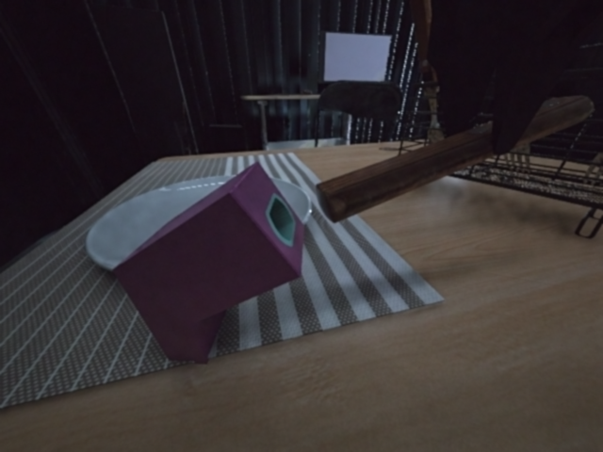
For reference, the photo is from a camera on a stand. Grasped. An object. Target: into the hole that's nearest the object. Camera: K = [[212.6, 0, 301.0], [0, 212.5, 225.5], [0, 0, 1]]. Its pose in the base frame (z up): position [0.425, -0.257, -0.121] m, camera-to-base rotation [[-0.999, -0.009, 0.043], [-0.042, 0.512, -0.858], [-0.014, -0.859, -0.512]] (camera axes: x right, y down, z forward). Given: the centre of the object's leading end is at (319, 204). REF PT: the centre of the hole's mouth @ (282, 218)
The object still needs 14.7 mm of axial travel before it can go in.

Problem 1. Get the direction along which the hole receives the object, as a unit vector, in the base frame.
[0.85, 0.00, -0.52]
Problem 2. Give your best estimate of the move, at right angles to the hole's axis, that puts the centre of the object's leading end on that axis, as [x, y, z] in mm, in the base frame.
[1.5, 1.0, 2.5]
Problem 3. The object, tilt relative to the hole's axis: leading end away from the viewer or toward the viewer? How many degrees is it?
Toward, 18°
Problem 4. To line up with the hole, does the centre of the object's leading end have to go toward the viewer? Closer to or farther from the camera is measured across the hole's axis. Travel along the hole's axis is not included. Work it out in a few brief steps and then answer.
Leading end at (319, 204), hole at (282, 218)
Gap along the axis ≈ 14.7 mm
Pushed straight in, it lands at (287, 222)
Its miss has a component of 1.8 px away from the viewer
Scale that way ≈ 0.93 px/mm
Offset = 1.8 / 0.93 = 1.9 mm
Final answer: Yes
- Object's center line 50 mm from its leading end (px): (445, 157)
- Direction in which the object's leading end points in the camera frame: [-0.94, 0.35, -0.01]
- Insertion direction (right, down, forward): [-0.84, 0.44, 0.30]
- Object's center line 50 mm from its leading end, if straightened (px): (465, 126)
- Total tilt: 19°
